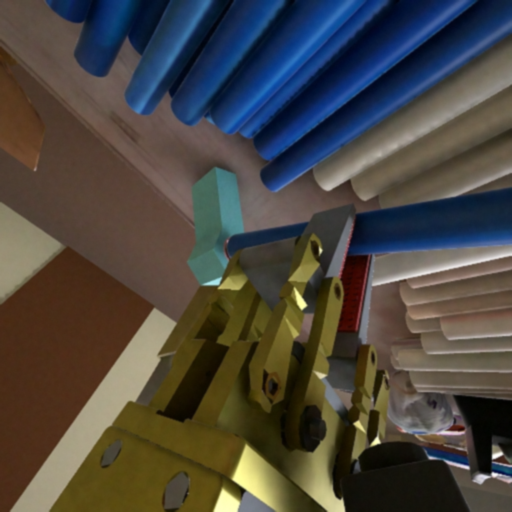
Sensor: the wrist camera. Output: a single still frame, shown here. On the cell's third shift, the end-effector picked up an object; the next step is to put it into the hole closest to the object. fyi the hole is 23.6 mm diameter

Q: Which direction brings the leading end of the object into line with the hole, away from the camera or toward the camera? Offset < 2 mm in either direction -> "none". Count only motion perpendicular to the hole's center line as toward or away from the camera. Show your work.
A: Leading end at (237, 248), hole at (236, 251)
Gap along the axis ≈ 9.8 mm
Pushed straight in, it lands at (229, 252)
Its miss has a component of 6.3 px toward the camera
Scale that way ≈ 0.88 px/mm
Offset = 6.3 / 0.88 = 7.2 mm
So: away

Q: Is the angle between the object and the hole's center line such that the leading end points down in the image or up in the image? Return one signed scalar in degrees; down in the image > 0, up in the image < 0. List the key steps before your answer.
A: Leading end at (237, 248)
50 mm back along its center line: (286, 242)
If it were straight, that would be at (283, 226)
The difference has a component of 15.9 px down in the image
At about 1.47 px/mm, that's 15.9 / 1.47 = 10.8 mm
Its tail end leans asin(10.8 / 50) = 12° that way, so its leading end points up in the image
So: -12

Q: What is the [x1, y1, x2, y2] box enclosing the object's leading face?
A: [226, 234, 247, 262]

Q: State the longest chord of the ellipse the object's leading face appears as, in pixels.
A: 29

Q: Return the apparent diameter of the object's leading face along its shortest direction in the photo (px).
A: 21

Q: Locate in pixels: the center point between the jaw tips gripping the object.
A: (343, 238)

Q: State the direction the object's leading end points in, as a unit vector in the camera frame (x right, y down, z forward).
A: [-0.72, 0.06, 0.69]
